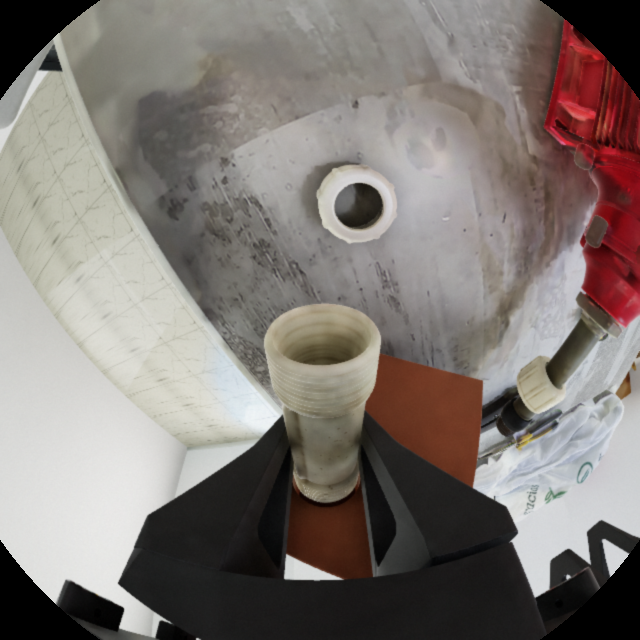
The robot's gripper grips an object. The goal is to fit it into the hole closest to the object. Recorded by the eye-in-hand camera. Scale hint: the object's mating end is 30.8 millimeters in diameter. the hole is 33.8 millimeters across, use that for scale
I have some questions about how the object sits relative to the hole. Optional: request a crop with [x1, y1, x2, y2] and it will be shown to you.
[200, 310, 450, 560]
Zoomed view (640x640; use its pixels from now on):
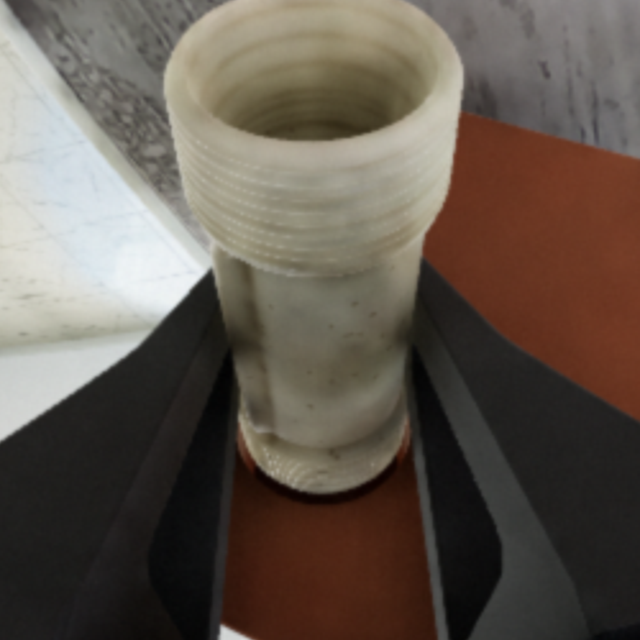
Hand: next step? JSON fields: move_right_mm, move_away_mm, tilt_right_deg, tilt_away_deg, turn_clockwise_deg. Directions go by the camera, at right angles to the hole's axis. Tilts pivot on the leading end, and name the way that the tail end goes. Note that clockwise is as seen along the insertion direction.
{"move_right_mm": -0.1, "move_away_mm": 0.1, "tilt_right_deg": -1, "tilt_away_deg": -3, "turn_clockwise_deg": 0}
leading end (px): (323, 423)
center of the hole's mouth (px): (323, 424)
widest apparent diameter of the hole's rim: 175 px
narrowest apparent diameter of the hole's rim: 154 px
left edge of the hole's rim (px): (235, 428)
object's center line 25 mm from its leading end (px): (322, 362)
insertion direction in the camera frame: [0.04, 0.81, 0.59]
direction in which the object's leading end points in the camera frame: [0.03, 0.84, 0.54]
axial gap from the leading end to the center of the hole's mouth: 1.0 mm
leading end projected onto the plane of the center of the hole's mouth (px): (323, 425)
